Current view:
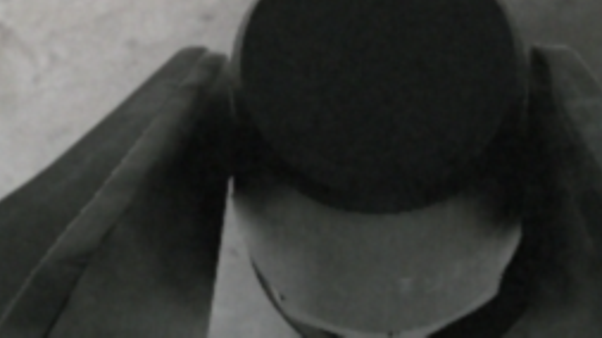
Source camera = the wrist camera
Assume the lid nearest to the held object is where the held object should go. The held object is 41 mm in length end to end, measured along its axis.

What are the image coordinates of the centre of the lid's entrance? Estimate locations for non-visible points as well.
(396, 202)

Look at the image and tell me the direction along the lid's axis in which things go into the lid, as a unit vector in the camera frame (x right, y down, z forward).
[0.20, 0.24, 0.95]

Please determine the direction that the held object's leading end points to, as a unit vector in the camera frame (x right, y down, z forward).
[0.03, 0.53, 0.85]

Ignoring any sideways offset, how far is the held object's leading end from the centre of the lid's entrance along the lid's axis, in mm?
Can't tell exactly from nearly end-on: probably 0 to 11 mm. A side view would help.

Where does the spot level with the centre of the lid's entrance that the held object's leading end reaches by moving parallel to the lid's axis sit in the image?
(391, 202)

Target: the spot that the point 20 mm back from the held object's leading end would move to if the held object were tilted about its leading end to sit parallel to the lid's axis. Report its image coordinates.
(343, 205)

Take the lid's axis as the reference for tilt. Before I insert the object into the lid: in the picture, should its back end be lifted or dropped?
Dropped

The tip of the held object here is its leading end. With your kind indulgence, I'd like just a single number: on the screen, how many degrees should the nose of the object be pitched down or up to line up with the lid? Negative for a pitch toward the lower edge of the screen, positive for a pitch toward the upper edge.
+18°

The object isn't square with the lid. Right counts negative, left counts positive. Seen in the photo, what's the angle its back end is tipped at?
-9°

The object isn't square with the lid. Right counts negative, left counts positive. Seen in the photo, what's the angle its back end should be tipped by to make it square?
9°
